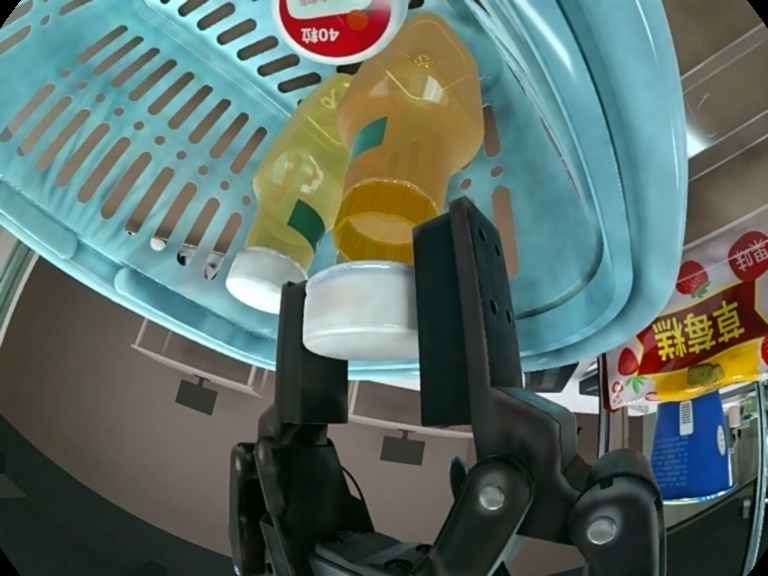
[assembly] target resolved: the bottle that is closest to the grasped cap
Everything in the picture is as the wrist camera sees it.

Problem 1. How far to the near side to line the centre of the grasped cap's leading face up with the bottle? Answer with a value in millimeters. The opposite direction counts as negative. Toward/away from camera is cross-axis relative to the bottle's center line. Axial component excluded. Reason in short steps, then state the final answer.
Leading end at (373, 291), bottle at (382, 247)
Gap along the axis ≈ 16.3 mm
Pushed straight on, it lands at (383, 246)
Its miss has a component of 0.7 px to the near side
Scale that way ≈ 1.82 px/mm
Offset = 0.7 / 1.82 = 0.4 mm
Answer: -0.4
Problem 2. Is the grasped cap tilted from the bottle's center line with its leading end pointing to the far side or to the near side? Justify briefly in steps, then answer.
If it were straight, the grasped cap would be seen about 63° from end-on
It's seen about 67° from end-on
Its rear end leans 67 - 63 = 4° to the far side, so its leading end points to the near side
Answer: Near side
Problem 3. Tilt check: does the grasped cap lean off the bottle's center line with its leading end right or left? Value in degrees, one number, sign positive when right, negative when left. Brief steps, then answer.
Leading end at (373, 291)
10 mm back along its center line: (373, 325)
If it were straight, that would be at (367, 323)
The difference has a component of 6.6 px right
At about 3.62 px/mm, that's 6.6 / 3.62 = 1.8 mm
Its rear end leans asin(1.8 / 10) = 10° that way, so its leading end points left
Answer: -10
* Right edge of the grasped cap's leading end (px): (439, 294)
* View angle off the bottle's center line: 55°
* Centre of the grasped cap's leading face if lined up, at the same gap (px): (373, 292)
